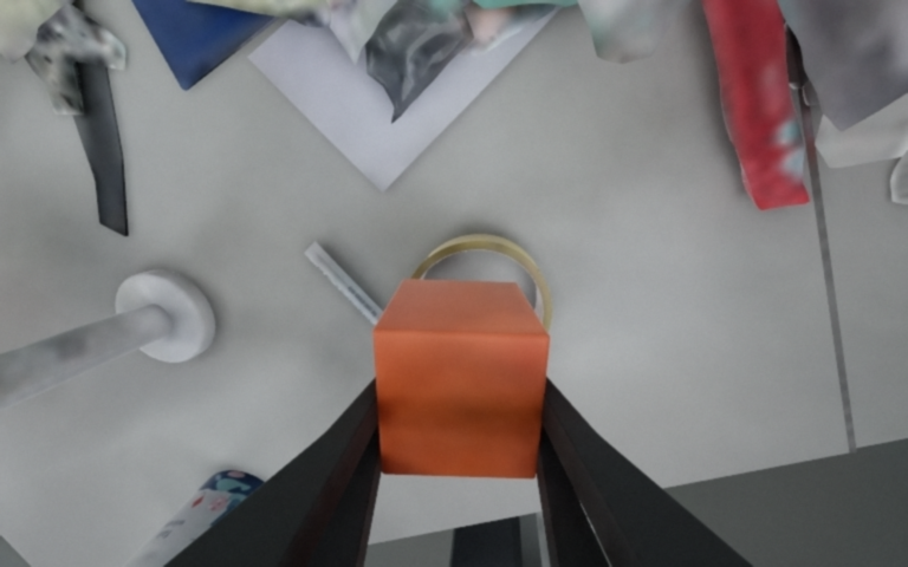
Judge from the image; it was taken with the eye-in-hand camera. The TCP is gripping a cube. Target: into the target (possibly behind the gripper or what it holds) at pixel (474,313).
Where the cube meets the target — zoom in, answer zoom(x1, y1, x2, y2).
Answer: zoom(320, 140, 650, 470)
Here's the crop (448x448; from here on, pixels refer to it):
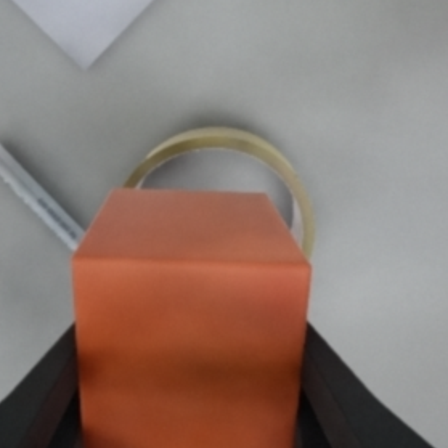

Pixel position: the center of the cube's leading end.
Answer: (187, 264)

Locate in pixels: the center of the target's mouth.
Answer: (209, 234)

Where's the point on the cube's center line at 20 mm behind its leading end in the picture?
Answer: (186, 297)

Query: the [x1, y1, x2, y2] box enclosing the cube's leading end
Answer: [108, 187, 269, 335]

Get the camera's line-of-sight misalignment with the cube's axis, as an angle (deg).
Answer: 26

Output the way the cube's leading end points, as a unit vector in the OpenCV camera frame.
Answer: [0.02, -0.29, 0.96]

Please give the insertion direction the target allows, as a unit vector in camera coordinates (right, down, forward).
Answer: [0.12, -0.29, 0.95]

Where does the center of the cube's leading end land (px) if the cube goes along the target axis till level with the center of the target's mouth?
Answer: (200, 213)

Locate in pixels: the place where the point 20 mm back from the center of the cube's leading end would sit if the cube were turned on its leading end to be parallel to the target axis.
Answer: (179, 296)

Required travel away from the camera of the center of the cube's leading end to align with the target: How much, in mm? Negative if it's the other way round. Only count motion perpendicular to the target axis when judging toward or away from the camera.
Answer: 8.4

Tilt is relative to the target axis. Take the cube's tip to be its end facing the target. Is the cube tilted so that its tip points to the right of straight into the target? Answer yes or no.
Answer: no

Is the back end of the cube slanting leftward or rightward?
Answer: It slants rightward.
